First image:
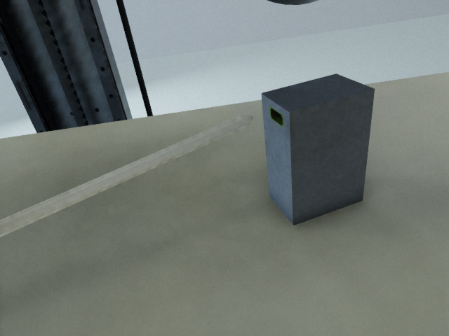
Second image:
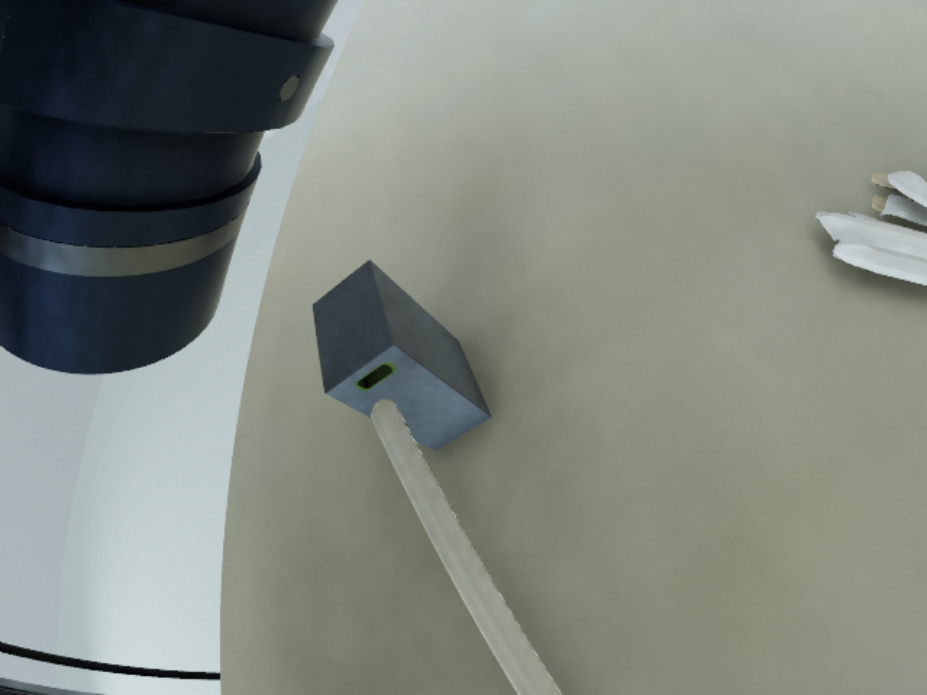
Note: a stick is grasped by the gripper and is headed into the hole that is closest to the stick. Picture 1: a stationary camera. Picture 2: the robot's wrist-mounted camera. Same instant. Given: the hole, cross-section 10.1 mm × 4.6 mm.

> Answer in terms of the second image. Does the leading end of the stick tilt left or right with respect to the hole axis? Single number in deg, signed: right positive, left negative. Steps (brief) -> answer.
Leading end at (379, 402)
50 mm back along its center line: (477, 589)
If it were straight, that would be at (438, 604)
The difference has a component of 41.7 px right
At about 5.18 px/mm, that's 41.7 / 5.18 = 8.1 mm
Its tail end leans asin(8.1 / 50) = 9° that way, so its leading end points left
=> -9
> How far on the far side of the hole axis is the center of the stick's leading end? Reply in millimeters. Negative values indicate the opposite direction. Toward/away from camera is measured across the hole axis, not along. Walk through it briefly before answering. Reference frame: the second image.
The second image: leading end at (379, 402), hole at (375, 376)
The first image: leading end at (251, 117), hole at (276, 116)
Let g be the gap along the axis, d the offset away from the second image's camera, and s the offset to the right in the second image
s ≈ -0.6 mm
In the second image it looks 6.3 mm out along the axis: 0.78 g + 0.63 d = 6.3
In the first image it looks -2.2 mm across the axis (down is positive): 0.54 d + 0.84 s = -2.2
Solving: g = 10.6 mm, d = -3.1 mm
=> -3.1
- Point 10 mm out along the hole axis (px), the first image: (253, 123)
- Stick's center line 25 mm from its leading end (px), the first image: (192, 143)
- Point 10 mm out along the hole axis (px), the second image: (383, 407)
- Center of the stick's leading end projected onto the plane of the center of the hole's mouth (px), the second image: (371, 369)
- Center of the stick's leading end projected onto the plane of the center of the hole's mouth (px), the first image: (277, 110)
